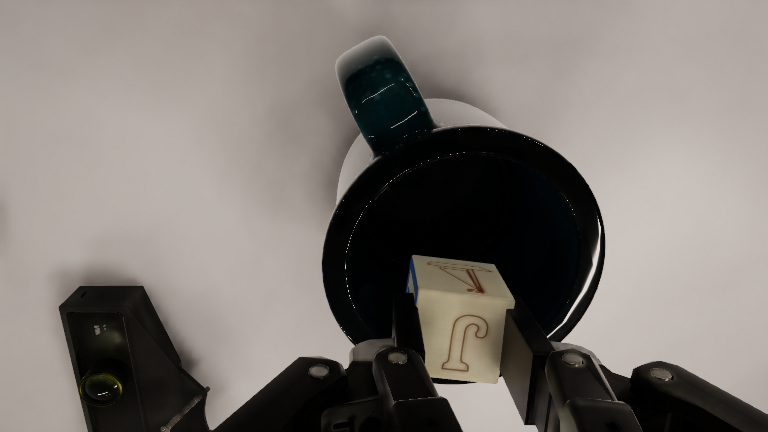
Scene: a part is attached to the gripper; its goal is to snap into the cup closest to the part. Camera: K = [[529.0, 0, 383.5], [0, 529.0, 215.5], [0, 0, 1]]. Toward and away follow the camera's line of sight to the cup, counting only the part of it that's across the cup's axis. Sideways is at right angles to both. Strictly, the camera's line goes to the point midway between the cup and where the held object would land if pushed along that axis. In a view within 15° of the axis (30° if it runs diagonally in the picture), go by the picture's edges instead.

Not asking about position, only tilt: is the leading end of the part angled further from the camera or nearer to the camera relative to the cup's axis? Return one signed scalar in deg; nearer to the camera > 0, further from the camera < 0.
-5
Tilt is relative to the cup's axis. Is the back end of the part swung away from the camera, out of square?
No
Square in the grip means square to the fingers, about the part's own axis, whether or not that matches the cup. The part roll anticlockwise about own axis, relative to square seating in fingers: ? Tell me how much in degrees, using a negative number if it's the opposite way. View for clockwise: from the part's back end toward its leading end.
-5
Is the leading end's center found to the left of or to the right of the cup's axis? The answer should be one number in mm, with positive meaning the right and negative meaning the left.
-9.9
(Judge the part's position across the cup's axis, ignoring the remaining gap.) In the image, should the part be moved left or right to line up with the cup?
Right
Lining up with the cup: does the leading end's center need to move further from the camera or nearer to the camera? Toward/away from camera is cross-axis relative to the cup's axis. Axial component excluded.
Nearer
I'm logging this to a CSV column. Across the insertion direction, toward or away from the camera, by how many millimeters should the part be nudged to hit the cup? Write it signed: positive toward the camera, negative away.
4.8
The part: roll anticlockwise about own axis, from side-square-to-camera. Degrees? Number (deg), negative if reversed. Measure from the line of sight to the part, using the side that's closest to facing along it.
-25
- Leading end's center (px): (446,296)
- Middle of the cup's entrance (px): (465,269)
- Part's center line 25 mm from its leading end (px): (456,331)
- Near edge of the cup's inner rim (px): (426,163)
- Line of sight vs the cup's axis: 30°
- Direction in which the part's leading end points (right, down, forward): [-0.01, -0.28, 0.96]
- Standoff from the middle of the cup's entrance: 5.2 mm
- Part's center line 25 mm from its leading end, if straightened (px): (459,337)
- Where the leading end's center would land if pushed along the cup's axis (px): (444,289)
